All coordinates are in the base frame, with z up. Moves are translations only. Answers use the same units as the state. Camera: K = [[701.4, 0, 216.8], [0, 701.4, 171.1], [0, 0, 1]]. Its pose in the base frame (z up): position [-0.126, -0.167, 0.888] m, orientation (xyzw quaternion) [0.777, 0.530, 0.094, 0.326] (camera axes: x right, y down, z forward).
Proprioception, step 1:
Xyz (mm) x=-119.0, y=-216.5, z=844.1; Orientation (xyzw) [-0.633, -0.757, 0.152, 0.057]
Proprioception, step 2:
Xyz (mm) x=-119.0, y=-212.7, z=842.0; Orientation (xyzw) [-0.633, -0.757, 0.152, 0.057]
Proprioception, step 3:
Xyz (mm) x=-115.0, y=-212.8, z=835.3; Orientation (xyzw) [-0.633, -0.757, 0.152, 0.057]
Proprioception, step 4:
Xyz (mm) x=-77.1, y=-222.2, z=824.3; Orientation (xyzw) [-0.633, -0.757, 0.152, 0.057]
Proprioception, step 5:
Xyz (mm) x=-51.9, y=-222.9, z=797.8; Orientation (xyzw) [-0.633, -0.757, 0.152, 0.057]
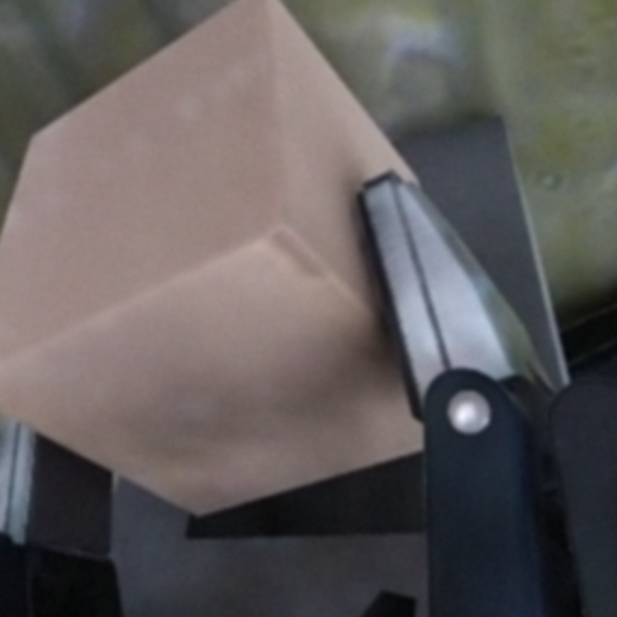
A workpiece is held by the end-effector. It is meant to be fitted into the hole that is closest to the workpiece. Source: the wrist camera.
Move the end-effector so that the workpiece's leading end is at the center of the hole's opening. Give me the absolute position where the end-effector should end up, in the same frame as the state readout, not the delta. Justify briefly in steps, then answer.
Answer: Now at x=-51.9, y=-222.9, z=797.8
Move by x=14.9, y=0.7, z=3.3
x: -51.9 + 14.9 = -37.0
y: -222.9 + 0.7 = -222.2
z: 797.8 + 3.3 = 801.1
=> x=-37.0, y=-222.2, z=801.1
